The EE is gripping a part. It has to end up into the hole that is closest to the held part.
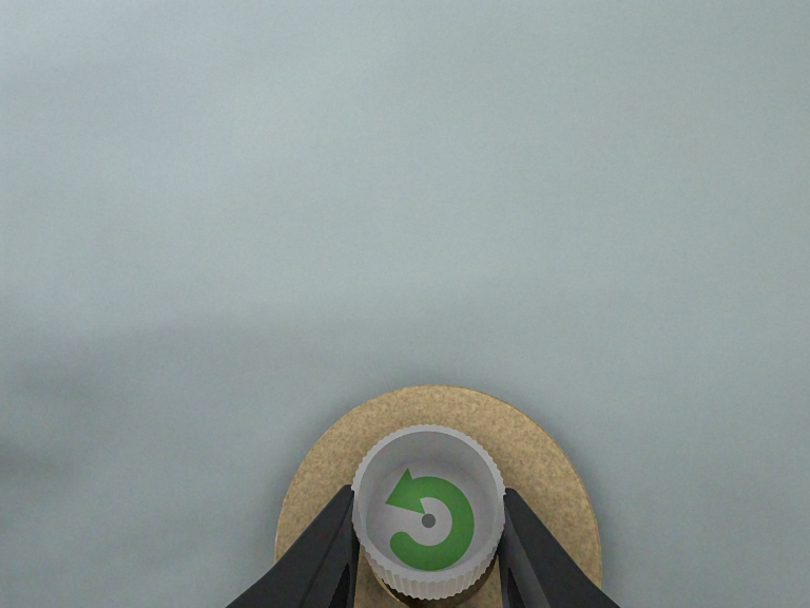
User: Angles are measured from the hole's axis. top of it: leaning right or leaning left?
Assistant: right
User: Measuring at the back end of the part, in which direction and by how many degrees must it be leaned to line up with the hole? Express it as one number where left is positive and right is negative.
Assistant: +5°
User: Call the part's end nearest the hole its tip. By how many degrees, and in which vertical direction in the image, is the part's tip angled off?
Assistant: 7° down
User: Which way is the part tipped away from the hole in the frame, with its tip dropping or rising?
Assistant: dropping
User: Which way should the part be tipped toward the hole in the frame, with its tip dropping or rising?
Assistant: rising
